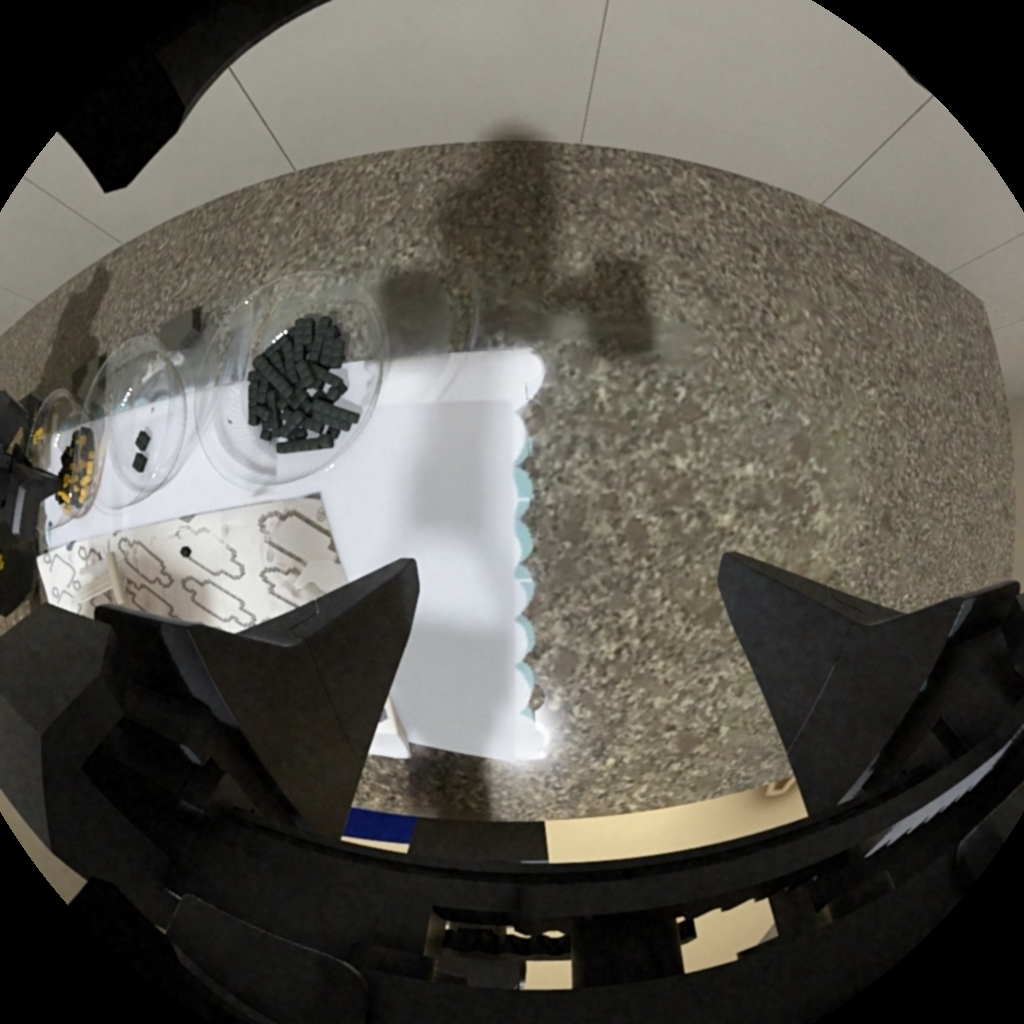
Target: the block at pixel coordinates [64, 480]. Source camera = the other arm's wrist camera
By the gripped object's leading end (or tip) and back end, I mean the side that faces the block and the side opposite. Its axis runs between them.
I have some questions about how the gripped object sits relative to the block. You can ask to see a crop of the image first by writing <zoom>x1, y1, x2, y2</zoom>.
<zoom>20, 420, 120, 520</zoom>
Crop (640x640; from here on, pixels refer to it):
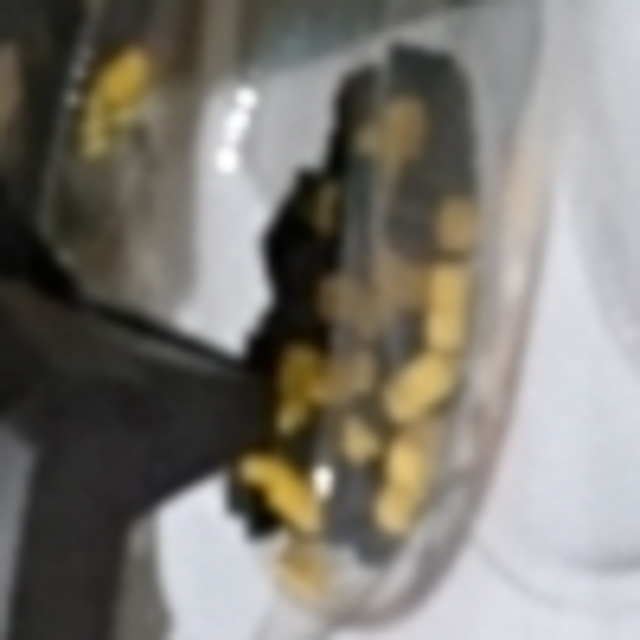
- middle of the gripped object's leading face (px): (273, 395)
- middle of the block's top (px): (283, 389)
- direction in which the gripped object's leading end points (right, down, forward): [0.01, -0.02, 1.00]
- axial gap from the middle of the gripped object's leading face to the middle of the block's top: 5 mm
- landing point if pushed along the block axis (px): (292, 396)
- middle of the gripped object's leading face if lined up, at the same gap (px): (264, 387)
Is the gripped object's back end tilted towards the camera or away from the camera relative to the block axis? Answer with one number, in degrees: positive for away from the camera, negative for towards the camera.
1
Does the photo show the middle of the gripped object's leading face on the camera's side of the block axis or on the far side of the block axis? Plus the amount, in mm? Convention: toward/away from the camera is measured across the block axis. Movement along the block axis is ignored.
Hard to tell from this view: somewhere between 8 mm to the camera's side and 6 mm to the far side. I'd look again from closer, or from another side.
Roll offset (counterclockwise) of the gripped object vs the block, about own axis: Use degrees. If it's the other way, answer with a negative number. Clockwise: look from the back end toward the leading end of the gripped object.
20
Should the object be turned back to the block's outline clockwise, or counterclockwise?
clockwise
